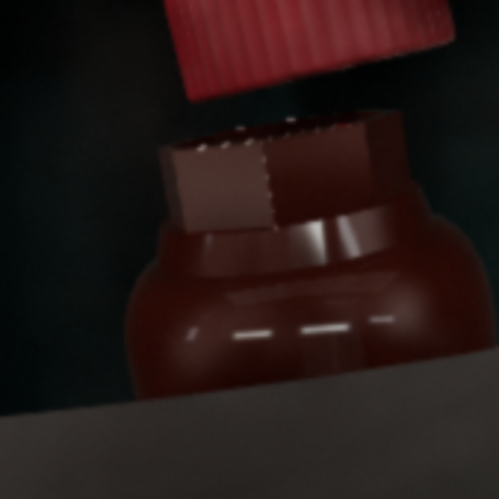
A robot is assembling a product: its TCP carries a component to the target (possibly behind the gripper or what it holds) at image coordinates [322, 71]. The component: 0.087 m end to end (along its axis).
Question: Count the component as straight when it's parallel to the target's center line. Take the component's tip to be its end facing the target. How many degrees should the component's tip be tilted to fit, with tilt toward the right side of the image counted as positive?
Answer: -5°
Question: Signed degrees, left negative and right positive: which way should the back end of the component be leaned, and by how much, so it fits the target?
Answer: +5°
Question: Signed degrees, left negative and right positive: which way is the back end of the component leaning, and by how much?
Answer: -5°
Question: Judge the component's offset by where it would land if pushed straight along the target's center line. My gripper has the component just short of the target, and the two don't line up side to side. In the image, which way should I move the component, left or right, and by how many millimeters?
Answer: Right, 7.0 mm
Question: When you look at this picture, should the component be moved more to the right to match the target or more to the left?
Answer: right
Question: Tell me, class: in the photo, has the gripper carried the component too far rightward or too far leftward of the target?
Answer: It has carried it too far leftward.
